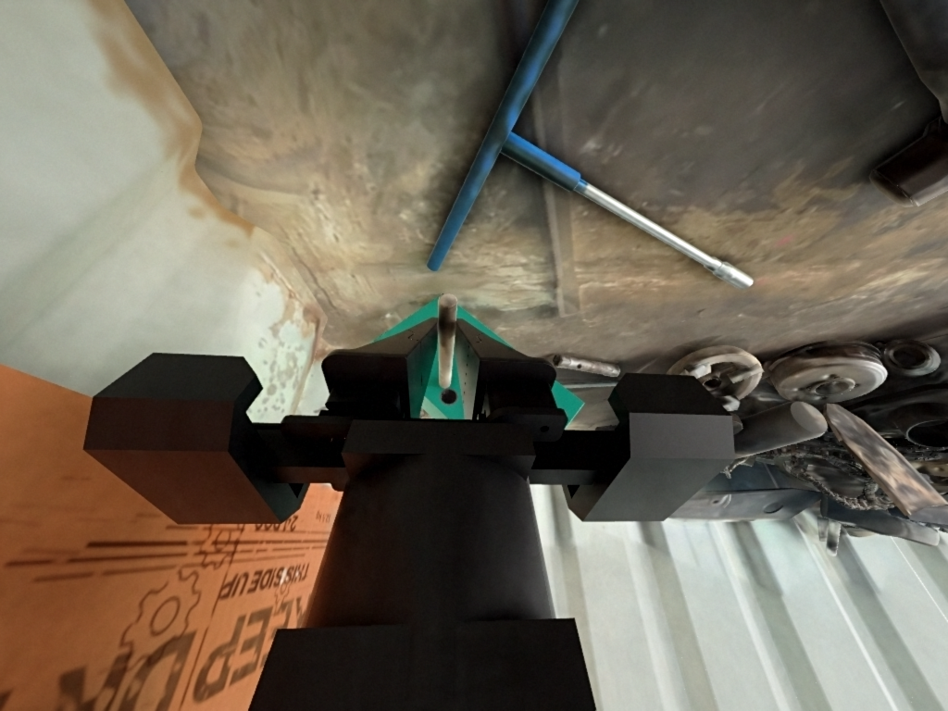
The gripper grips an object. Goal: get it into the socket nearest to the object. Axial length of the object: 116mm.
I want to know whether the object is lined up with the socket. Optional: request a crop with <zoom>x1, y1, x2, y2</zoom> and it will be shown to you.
<zoom>410, 340, 510, 440</zoom>
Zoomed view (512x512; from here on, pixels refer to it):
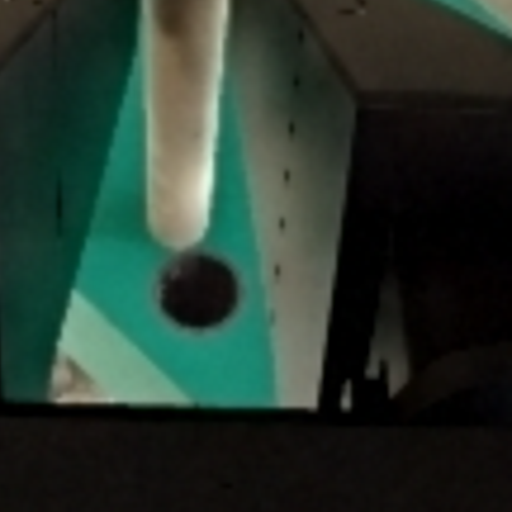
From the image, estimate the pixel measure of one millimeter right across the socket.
5.9
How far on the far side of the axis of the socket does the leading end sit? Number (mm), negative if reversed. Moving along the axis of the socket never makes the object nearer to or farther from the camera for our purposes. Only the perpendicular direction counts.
9.8
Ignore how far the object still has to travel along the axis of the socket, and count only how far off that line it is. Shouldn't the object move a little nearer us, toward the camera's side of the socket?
Yes
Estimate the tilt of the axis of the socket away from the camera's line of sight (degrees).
24°
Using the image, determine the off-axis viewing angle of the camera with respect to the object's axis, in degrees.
22°
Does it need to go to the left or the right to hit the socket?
right
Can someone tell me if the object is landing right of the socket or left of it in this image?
It's landing left of it.
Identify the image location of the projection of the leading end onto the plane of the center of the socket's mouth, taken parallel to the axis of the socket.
[177, 238]
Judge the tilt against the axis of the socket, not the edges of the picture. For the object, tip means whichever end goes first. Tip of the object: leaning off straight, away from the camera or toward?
Away
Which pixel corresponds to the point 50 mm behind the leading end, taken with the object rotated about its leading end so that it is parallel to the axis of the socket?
[184, 62]
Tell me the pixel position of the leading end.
[177, 223]
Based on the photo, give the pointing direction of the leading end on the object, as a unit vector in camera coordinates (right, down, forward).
[-0.10, 0.46, 0.88]
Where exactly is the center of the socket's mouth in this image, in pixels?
[198, 291]
